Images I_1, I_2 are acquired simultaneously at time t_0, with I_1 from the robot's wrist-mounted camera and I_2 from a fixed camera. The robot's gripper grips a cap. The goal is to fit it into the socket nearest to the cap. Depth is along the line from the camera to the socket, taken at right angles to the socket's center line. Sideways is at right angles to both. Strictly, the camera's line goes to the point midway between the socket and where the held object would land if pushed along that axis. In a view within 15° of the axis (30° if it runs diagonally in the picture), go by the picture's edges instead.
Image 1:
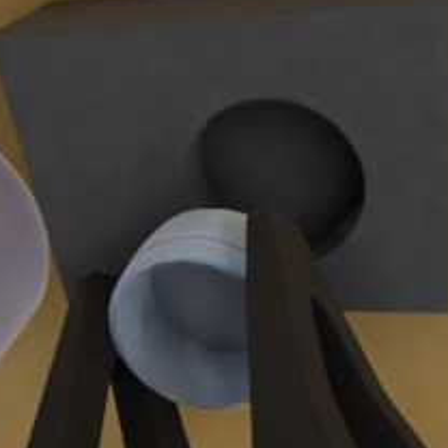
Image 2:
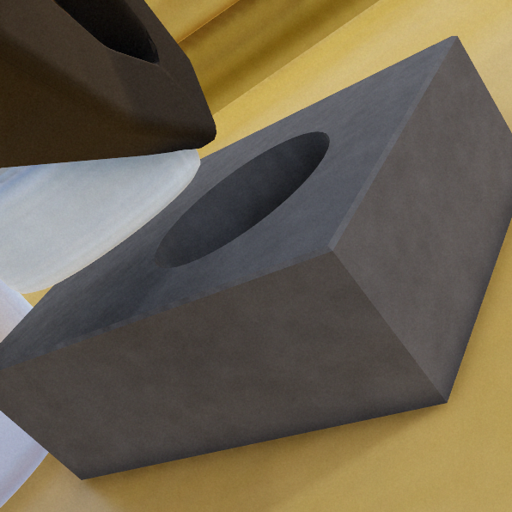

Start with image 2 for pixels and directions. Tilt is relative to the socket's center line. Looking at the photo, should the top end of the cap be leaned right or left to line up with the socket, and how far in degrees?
Left, 1.6°

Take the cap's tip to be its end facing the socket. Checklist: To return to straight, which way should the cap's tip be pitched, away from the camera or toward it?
The tip should be pitched 3.5° away from the camera.

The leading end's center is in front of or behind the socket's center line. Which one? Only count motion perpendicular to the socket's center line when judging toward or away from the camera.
In front

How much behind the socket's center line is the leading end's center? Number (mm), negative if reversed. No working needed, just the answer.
-4.1

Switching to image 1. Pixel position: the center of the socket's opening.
(272, 187)

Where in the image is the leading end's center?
(225, 284)

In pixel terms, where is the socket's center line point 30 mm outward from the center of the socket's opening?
(234, 271)

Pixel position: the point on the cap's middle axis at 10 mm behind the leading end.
(209, 311)

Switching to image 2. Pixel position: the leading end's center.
(115, 227)

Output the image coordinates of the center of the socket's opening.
(241, 196)

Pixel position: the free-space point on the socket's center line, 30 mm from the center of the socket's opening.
(110, 31)

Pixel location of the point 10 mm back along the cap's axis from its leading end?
(67, 172)

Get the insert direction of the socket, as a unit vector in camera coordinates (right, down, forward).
[0.50, 0.71, 0.49]

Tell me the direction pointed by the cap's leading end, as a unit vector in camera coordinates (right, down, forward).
[0.51, 0.74, 0.44]

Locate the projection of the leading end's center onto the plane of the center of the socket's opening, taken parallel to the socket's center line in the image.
(155, 272)

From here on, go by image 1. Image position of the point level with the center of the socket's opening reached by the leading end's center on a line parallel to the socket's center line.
(236, 260)

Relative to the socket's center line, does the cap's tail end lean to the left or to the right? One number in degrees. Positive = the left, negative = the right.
3.0

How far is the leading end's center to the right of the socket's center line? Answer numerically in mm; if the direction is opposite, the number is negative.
-0.5

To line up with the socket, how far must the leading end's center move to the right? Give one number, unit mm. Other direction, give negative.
0.5
